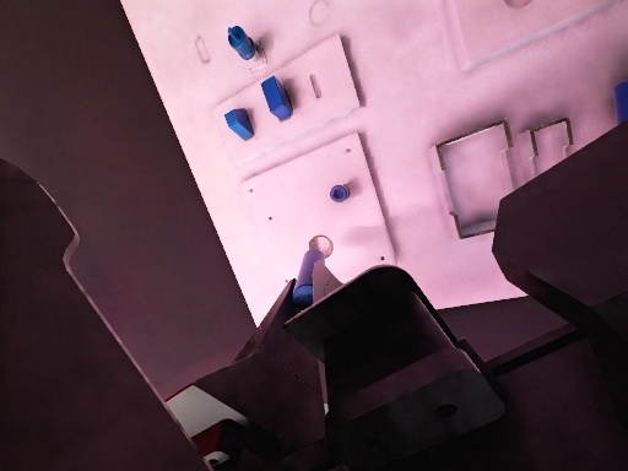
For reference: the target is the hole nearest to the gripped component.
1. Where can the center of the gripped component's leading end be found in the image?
(314, 259)
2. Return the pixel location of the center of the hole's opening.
(321, 247)
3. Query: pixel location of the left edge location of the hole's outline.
(310, 246)
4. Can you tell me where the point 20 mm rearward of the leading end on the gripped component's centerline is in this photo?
(312, 271)
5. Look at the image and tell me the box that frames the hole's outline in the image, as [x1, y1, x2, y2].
[310, 236, 331, 257]
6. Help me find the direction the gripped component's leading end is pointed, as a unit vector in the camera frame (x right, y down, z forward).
[0.06, -0.28, 0.96]
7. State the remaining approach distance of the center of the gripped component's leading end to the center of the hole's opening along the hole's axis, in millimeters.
Unclear at this size: roughly 29 to 48 mm. A closer look would help.
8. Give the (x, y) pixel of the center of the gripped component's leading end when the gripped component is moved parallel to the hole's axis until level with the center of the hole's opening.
(325, 245)
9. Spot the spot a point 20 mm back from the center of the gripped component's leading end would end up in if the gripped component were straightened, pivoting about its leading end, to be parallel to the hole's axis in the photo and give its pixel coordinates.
(305, 269)
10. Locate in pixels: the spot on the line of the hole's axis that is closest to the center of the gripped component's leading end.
(309, 261)
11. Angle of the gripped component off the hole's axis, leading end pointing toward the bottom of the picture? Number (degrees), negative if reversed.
-3
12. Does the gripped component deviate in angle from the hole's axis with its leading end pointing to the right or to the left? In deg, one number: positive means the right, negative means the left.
-12
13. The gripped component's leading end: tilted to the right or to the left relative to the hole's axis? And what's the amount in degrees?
12° left
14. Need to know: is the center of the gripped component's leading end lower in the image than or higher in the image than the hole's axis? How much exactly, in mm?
2.0 mm higher
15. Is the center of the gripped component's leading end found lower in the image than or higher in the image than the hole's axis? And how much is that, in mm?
2.0 mm higher
